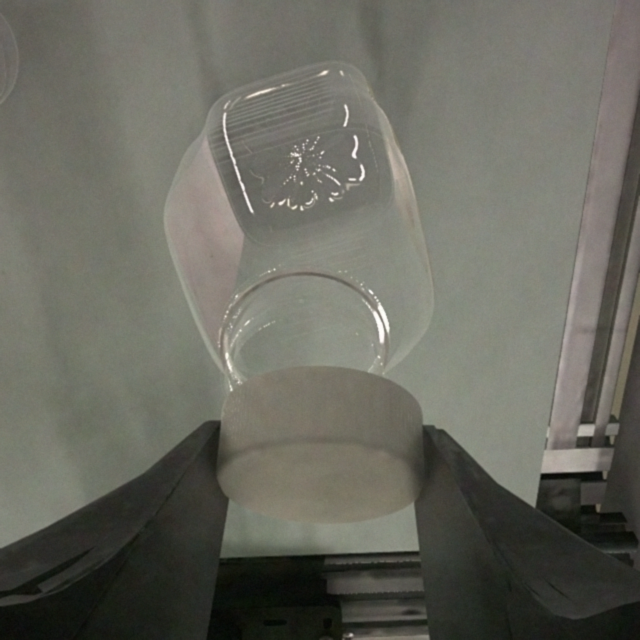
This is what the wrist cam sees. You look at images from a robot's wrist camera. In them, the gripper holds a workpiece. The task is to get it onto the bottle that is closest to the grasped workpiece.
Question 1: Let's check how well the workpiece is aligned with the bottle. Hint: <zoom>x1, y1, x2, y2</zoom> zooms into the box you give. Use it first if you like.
<zoom>170, 220, 520, 570</zoom>
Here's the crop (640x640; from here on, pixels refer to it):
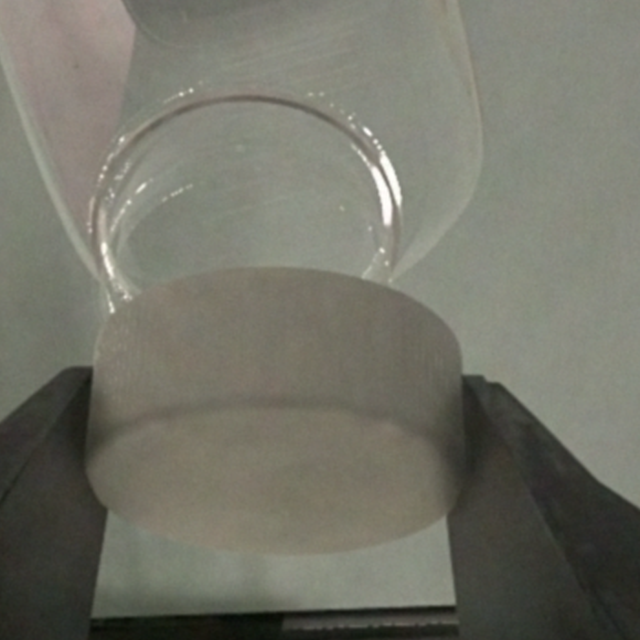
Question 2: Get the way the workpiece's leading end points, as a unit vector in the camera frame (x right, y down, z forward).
[0.03, -0.81, 0.59]
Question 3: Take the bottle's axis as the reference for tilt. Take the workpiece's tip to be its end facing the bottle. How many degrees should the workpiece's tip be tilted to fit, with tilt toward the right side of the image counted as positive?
-4°
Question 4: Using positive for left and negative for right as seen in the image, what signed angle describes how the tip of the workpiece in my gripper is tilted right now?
-4°
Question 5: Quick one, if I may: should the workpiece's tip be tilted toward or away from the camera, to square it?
Away
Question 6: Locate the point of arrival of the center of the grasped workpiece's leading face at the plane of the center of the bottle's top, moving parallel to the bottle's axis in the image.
[275, 299]
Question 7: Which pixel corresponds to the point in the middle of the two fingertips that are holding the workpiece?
[276, 370]
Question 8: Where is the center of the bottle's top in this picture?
[246, 298]
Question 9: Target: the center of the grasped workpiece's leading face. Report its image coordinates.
[278, 363]
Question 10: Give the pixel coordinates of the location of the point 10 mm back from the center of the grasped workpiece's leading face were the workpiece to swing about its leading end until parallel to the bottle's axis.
[280, 416]
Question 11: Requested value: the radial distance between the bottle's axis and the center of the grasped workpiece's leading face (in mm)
3.7 mm
